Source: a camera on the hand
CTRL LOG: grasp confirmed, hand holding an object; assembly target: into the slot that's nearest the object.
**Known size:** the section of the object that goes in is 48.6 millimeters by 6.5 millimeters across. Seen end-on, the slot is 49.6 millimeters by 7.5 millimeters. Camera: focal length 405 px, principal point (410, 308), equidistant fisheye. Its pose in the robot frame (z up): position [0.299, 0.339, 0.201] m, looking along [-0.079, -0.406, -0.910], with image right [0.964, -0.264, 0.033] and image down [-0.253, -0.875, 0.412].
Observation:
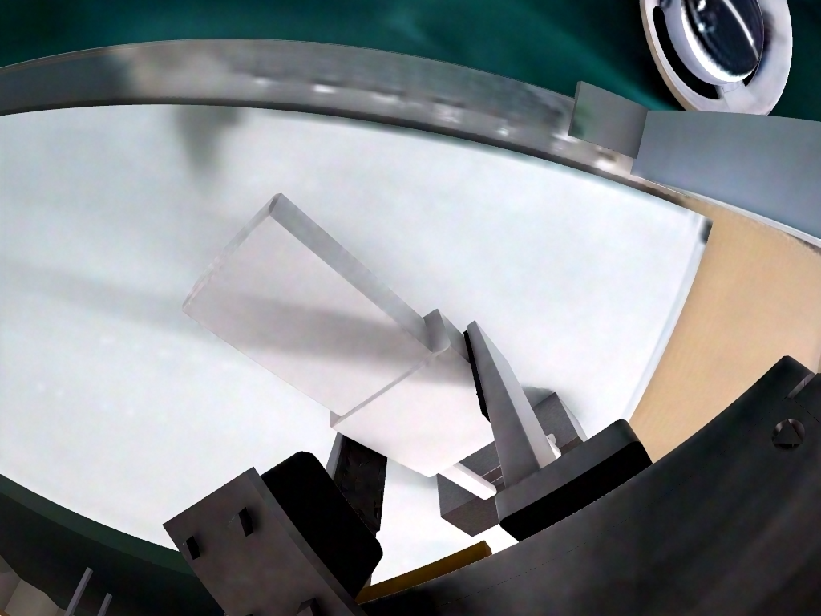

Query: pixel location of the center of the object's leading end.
(520, 475)

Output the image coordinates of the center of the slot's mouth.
(512, 464)

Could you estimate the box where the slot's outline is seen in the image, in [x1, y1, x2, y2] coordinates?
[474, 435, 552, 490]

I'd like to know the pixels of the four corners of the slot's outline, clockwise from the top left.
(474, 481), (548, 435), (552, 445), (476, 490)

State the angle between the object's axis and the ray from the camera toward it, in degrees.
33

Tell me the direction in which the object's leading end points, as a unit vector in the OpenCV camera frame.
[0.63, 0.59, 0.50]

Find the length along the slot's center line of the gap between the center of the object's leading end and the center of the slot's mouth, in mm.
1.4

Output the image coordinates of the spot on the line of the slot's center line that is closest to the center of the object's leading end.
(510, 463)

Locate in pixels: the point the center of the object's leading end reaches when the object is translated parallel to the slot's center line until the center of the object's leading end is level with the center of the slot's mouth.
(522, 476)

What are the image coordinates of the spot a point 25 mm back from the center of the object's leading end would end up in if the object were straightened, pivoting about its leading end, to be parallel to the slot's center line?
(495, 452)

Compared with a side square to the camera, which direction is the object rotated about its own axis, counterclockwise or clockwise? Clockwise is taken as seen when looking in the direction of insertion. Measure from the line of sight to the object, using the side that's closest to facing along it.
clockwise

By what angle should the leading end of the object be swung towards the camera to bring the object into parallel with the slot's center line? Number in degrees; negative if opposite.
10

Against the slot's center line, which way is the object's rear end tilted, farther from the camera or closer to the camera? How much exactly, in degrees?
10 degrees closer

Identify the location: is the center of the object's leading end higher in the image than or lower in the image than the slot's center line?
lower

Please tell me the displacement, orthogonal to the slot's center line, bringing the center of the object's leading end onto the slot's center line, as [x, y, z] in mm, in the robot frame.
[-3.1, -1.5, -11.2]

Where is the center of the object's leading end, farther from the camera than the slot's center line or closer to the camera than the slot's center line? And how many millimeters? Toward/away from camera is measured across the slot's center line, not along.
11.7 mm closer

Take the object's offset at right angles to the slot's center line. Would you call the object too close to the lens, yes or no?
Yes

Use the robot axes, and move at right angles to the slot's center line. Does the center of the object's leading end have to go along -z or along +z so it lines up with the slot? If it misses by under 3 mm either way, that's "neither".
-z

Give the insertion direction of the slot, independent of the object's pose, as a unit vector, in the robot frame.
[0.43, -0.90, 0.00]

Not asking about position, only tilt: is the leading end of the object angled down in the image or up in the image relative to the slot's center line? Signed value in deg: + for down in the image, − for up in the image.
-4

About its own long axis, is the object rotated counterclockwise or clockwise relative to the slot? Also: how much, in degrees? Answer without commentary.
0 degrees
